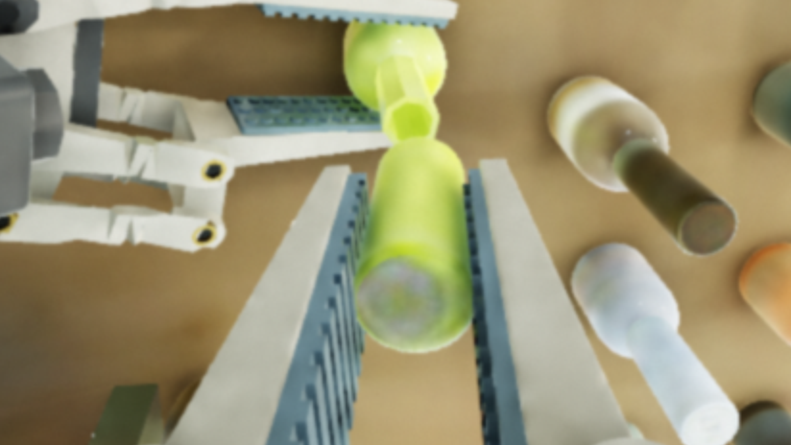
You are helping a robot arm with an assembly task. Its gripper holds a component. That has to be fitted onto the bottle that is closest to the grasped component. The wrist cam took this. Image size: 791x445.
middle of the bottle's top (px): (410, 122)
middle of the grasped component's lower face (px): (420, 174)
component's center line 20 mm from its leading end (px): (417, 233)
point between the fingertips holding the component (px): (417, 226)
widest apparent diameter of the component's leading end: 86 px
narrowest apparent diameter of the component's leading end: 77 px
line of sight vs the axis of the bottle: 23°
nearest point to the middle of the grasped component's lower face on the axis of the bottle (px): (420, 158)
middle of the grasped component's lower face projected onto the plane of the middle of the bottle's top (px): (410, 137)
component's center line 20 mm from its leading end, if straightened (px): (435, 232)
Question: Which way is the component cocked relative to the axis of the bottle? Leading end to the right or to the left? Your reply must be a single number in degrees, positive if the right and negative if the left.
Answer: +8
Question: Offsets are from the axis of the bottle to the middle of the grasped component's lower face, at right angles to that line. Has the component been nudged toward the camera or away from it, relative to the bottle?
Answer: Away from it
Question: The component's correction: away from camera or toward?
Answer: Toward the camera.
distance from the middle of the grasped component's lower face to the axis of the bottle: 3.4 mm
